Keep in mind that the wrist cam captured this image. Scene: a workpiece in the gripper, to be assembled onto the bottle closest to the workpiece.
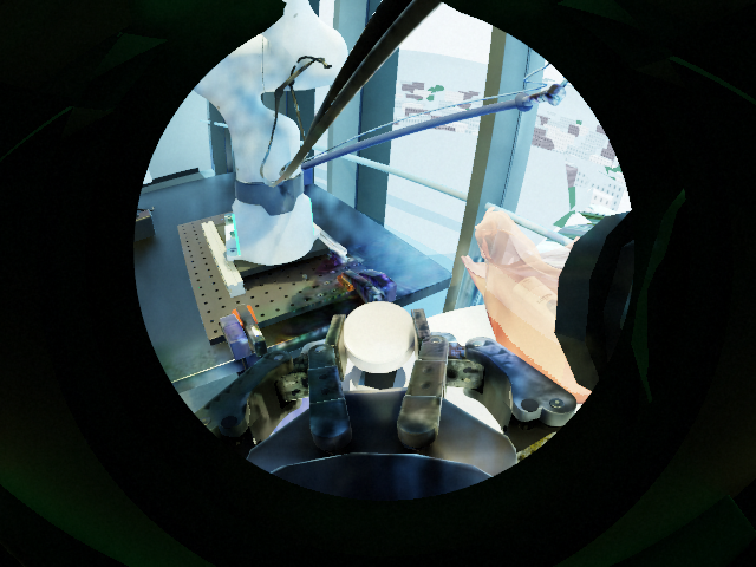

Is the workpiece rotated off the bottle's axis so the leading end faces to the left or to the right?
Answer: Right
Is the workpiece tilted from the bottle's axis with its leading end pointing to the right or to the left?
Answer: Right
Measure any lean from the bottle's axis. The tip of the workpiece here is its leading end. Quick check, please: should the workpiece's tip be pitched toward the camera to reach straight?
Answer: Yes
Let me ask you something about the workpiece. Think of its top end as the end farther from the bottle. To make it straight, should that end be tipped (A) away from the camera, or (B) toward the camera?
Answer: A
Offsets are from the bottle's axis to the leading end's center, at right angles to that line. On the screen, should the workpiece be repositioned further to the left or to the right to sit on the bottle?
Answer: It should be repositioned further to the right.
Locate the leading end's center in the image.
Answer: (379, 341)
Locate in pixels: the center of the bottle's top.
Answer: (378, 375)
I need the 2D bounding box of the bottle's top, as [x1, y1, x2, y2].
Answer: [350, 355, 405, 398]
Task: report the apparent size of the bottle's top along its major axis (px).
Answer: 56 px
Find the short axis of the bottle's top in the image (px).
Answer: 42 px
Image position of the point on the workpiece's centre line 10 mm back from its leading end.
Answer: (378, 332)
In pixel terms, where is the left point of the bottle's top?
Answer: (350, 372)
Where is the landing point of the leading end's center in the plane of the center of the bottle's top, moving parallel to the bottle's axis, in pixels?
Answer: (375, 375)
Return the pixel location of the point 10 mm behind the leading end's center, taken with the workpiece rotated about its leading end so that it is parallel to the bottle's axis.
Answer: (381, 328)
